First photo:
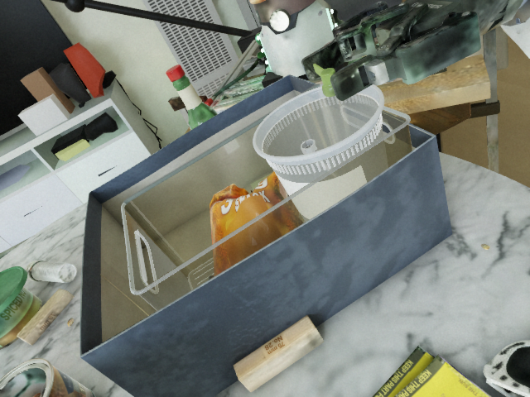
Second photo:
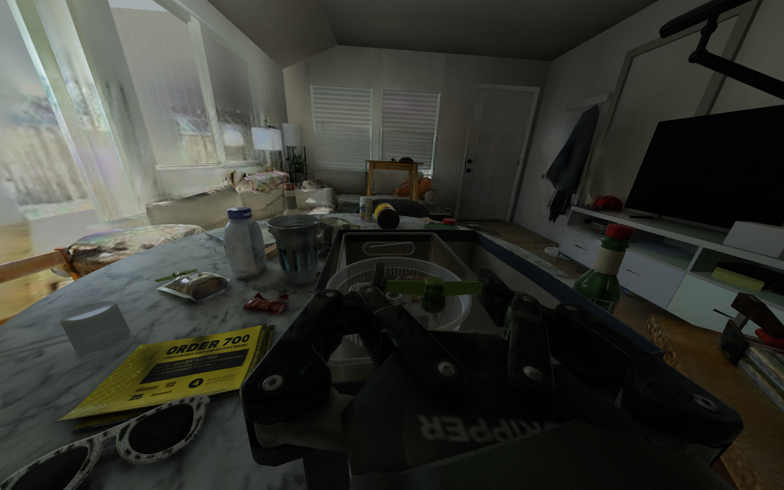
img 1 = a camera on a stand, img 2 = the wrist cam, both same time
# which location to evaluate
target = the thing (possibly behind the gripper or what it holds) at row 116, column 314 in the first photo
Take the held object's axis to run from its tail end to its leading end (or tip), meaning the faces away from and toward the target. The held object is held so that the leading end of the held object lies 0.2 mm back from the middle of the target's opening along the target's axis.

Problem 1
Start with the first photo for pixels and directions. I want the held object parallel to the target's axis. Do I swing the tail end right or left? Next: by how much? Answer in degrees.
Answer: left, 1.5°

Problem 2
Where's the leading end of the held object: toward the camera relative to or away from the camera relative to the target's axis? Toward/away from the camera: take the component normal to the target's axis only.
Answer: away

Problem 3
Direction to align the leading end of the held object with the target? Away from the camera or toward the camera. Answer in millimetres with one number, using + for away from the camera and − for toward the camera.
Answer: -29.4

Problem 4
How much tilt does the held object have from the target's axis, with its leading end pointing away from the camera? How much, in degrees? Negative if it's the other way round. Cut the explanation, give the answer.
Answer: 1.3
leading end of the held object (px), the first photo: (333, 93)
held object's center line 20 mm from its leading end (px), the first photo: (327, 73)
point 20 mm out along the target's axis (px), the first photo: (306, 96)
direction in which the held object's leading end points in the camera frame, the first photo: [0.37, 0.72, 0.59]
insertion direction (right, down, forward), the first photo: [0.39, 0.72, 0.57]
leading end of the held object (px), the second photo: (432, 307)
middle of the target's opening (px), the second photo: (398, 284)
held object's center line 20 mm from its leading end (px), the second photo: (434, 282)
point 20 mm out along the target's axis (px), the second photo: (400, 262)
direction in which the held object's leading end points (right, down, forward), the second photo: [-0.02, 0.93, 0.37]
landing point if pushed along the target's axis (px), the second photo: (432, 307)
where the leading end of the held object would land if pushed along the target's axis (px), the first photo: (333, 93)
